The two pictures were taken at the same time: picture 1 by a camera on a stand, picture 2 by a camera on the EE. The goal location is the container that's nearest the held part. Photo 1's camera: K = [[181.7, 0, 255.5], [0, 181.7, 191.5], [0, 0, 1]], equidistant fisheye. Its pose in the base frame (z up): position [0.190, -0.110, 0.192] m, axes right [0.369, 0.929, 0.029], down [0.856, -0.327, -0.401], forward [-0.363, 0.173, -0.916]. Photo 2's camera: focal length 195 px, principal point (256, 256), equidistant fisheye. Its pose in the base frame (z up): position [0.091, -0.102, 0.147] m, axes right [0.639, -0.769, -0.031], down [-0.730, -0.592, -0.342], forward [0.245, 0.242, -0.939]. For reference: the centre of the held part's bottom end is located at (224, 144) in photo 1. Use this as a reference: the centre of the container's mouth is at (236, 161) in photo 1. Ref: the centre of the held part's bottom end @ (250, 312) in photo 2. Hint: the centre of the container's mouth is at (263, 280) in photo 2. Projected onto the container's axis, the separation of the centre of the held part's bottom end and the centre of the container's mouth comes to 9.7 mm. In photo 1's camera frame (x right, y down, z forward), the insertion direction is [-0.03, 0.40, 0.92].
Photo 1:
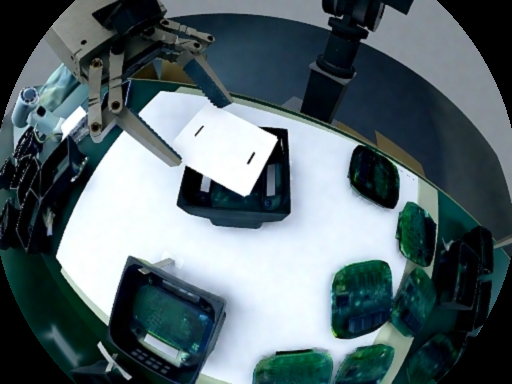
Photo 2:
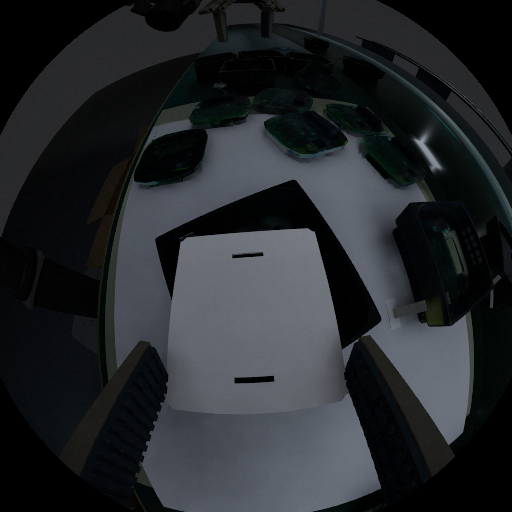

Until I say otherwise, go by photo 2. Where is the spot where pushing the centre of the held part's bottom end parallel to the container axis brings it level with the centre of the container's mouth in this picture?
(251, 313)
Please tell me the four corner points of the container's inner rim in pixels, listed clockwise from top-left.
(158, 239), (293, 181), (378, 319), (220, 402)
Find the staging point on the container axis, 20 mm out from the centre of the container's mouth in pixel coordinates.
(263, 267)
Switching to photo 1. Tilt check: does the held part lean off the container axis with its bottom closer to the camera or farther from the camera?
farther
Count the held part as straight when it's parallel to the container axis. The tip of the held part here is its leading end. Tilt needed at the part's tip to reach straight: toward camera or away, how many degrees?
Toward, 8°
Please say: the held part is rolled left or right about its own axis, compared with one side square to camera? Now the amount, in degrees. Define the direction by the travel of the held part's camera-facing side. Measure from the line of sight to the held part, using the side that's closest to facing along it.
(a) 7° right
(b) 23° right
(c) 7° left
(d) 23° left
d
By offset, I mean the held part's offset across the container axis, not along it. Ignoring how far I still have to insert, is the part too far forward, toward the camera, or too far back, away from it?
It's too far back.
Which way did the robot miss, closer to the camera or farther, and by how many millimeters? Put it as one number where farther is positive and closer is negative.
+14 mm
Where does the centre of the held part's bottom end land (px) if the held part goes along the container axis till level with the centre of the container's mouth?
(225, 150)
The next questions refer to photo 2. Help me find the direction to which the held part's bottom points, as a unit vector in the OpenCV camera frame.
[0.04, 0.55, 0.84]
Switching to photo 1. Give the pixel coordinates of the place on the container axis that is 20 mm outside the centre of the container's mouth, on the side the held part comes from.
(235, 147)
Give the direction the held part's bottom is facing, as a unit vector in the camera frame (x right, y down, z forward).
[-0.23, 0.30, 0.93]
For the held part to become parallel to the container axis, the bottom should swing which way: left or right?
right
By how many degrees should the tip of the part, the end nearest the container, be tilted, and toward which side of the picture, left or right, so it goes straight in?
11° to the right
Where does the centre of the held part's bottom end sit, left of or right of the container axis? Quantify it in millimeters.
8 mm left
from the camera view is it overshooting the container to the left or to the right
to the left
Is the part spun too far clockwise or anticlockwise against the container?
clockwise
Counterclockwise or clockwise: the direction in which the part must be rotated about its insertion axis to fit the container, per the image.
counterclockwise
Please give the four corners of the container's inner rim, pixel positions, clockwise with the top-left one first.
(199, 126), (285, 130), (288, 211), (178, 203)
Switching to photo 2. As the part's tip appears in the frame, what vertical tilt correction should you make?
Tip tilted up
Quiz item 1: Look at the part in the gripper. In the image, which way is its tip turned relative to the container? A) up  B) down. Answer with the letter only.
B
